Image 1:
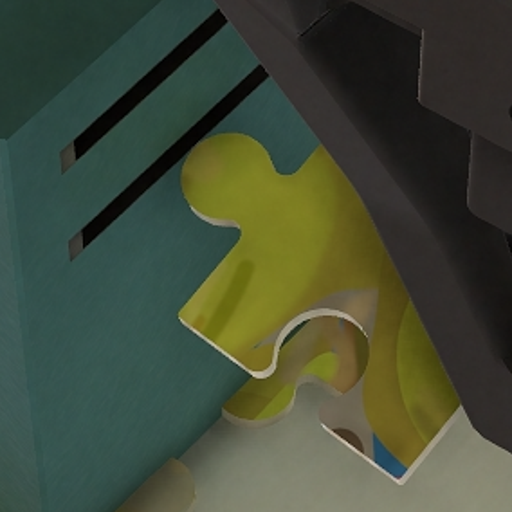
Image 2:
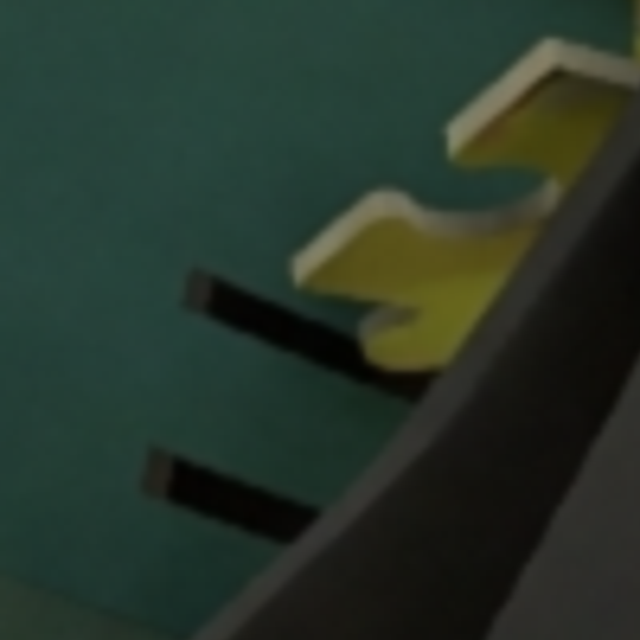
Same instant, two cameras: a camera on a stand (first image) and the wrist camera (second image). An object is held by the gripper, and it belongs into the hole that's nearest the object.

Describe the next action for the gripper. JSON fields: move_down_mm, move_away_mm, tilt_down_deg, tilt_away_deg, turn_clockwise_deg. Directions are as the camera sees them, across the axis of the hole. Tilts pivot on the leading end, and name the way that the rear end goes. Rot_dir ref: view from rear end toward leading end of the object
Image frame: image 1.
{"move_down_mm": -0.1, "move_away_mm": -0.6, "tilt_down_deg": -1, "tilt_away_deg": 0, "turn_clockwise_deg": 16}
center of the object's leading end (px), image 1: [193, 154]
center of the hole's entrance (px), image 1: [183, 145]
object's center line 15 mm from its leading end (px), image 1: [304, 234]
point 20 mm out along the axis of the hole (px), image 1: [332, 250]
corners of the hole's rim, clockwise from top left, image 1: [81, 230], [280, 45], [280, 64], [83, 249]
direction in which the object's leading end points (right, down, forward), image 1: [-0.76, -0.55, 0.36]
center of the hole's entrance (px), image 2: [384, 370]
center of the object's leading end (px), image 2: [391, 357]
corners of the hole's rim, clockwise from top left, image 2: [213, 277], [545, 416], [542, 452], [205, 315]
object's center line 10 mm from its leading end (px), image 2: [464, 305]
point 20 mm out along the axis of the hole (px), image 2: [536, 263]
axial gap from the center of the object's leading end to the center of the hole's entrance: 1 mm
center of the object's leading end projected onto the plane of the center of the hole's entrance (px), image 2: [383, 363]
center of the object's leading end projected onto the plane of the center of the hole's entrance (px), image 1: [184, 148]

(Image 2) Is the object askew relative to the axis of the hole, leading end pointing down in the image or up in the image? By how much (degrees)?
0 deg
